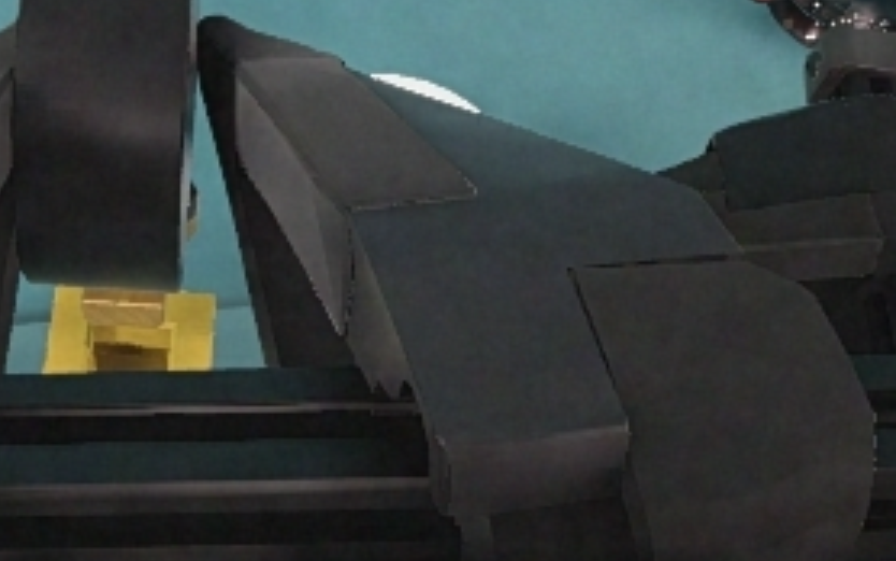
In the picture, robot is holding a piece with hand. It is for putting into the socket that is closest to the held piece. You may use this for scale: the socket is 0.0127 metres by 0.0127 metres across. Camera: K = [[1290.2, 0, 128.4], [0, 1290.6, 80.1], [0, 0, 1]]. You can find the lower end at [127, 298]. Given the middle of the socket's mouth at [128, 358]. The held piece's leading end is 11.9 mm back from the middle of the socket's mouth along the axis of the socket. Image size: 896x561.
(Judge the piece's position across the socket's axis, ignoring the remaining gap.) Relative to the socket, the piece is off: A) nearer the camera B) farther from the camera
B
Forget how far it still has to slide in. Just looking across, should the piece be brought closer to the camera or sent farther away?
closer
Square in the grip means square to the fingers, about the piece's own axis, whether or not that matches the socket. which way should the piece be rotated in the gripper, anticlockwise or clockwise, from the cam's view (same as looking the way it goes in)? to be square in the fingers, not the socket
anticlockwise
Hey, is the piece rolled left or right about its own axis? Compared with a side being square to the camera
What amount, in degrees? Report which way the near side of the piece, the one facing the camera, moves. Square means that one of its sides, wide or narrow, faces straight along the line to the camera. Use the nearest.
left, 7°
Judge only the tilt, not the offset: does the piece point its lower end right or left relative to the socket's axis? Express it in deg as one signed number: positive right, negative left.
1
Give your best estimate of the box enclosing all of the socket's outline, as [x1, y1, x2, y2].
[81, 317, 173, 401]
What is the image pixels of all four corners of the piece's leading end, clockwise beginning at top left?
[95, 264], [166, 269], [160, 332], [87, 327]
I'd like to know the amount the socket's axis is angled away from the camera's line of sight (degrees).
27°
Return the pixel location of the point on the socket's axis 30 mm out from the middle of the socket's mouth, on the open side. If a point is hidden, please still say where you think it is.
[129, 257]
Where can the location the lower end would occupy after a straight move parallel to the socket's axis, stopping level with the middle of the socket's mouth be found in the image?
[127, 335]
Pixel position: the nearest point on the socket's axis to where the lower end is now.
[128, 321]
